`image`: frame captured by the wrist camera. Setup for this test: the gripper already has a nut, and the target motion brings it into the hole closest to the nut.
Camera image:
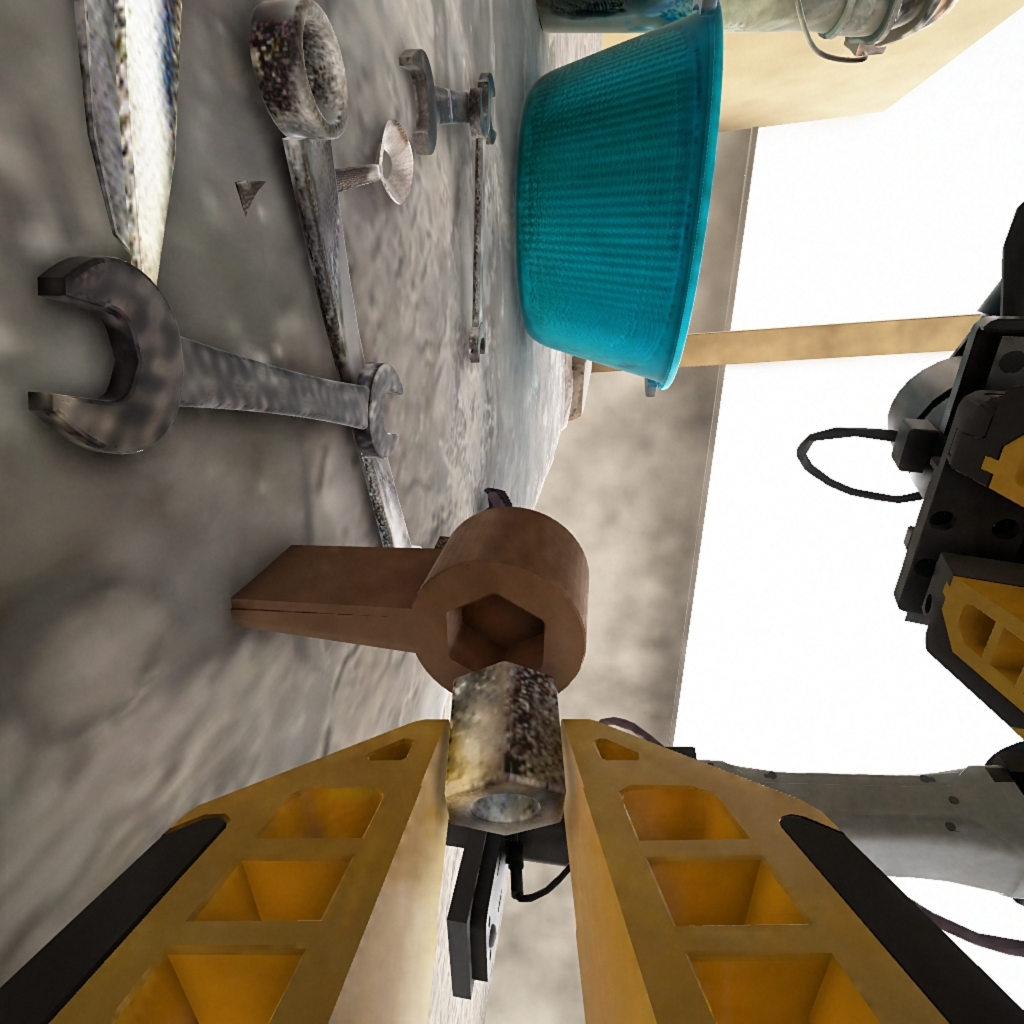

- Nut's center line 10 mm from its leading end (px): (505, 751)
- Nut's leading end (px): (505, 695)

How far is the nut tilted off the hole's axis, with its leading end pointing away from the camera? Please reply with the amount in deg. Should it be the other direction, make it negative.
-13

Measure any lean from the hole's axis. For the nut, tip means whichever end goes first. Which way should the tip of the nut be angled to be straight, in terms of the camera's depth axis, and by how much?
Away from the camera, 13°

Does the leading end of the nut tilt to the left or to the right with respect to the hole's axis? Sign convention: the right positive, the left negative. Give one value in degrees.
-12
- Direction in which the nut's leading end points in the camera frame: [-0.01, -0.63, 0.77]

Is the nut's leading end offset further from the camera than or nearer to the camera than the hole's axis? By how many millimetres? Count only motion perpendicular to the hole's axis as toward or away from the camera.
3.4 mm further

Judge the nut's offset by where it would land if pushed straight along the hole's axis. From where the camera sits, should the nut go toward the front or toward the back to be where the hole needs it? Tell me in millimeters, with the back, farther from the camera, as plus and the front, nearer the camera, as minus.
-3.4 mm
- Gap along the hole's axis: 9.3 mm
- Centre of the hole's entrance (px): (495, 640)
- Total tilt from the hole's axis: 18°
